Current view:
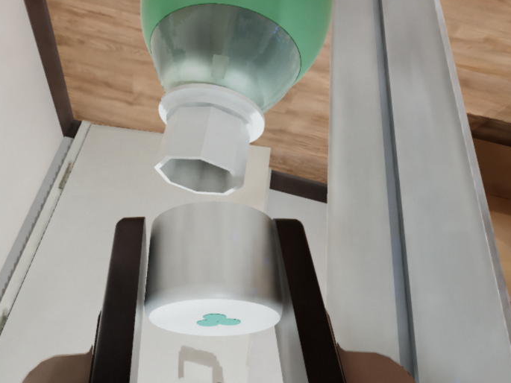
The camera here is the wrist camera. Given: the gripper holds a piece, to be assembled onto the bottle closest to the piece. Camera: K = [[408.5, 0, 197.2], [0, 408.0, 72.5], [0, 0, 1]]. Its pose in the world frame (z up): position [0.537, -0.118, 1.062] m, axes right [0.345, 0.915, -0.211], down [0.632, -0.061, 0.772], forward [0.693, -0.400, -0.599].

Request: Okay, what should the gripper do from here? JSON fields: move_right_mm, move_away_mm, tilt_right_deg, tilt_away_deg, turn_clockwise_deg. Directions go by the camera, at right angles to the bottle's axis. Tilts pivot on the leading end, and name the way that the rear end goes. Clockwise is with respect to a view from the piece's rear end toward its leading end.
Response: {"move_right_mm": -6.4, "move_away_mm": 3.5, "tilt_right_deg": -11, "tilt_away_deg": 8, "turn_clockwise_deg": 0}
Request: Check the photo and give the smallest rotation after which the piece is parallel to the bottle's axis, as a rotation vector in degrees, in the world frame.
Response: [13, 3, 0]
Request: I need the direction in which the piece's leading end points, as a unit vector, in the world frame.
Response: [0.05, -0.23, -0.97]
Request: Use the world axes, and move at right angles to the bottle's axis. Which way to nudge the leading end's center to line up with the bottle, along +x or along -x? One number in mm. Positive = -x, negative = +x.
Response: -0.6
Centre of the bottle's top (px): (198, 177)
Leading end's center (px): (212, 231)
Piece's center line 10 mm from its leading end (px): (213, 274)
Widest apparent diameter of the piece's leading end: 124 px
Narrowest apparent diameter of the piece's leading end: 54 px
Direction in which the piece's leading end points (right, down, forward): [0.01, -0.71, 0.71]
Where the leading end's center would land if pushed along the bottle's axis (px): (223, 177)
